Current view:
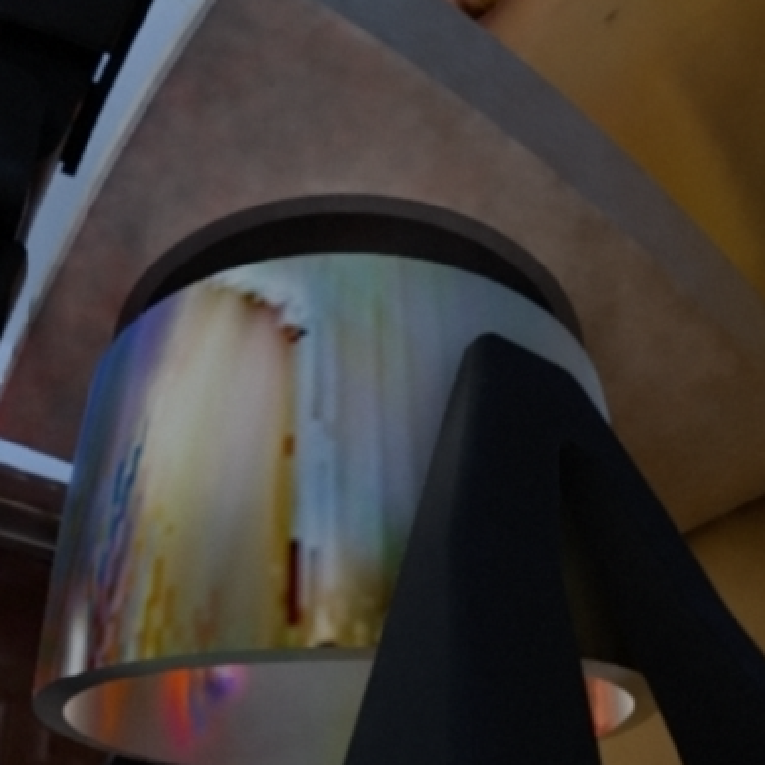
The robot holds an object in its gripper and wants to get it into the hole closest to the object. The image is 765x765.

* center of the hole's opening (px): (347, 389)
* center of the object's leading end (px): (345, 450)
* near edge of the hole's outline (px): (351, 212)
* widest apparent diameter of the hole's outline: 436 px
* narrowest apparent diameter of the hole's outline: 288 px
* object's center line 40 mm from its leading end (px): (348, 691)
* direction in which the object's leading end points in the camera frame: [-0.03, -0.87, 0.50]
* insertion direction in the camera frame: [-0.01, -0.86, 0.52]
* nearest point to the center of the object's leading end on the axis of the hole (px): (346, 486)
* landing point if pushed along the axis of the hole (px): (346, 350)

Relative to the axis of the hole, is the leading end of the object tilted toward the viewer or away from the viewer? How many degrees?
toward, 1 degree

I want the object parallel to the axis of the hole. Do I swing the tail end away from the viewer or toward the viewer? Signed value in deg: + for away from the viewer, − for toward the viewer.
-1

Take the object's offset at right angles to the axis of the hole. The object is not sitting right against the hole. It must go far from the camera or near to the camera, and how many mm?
Far from the camera, by 11 mm.

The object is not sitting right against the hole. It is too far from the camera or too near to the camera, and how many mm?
Too near to the camera, by 11 mm.
